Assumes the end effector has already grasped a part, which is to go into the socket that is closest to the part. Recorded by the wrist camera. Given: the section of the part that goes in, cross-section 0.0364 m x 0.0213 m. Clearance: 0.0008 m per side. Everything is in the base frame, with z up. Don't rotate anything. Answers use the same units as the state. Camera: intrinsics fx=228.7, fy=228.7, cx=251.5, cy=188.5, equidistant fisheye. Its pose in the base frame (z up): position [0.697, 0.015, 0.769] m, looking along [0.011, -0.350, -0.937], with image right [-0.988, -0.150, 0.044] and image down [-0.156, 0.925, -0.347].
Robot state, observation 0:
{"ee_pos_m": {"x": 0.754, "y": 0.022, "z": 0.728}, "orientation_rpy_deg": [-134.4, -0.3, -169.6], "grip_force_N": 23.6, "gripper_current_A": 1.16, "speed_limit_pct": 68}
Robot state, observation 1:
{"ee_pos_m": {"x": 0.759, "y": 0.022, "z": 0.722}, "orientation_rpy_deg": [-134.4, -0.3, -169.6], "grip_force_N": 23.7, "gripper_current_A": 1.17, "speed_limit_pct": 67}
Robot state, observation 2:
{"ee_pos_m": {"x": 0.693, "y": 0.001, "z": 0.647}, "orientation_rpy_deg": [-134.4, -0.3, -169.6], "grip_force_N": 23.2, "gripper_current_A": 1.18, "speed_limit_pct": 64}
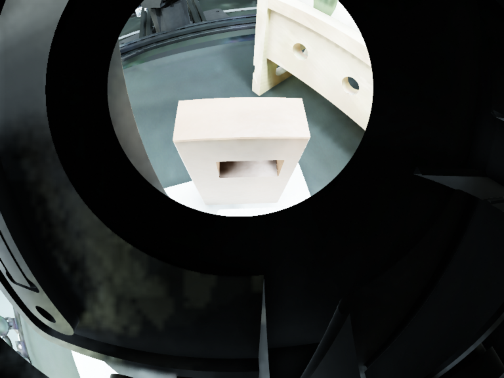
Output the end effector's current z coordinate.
0.647 m
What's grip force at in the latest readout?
23.2 N
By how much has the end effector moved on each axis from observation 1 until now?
{"x": -0.066, "y": -0.021, "z": -0.075}
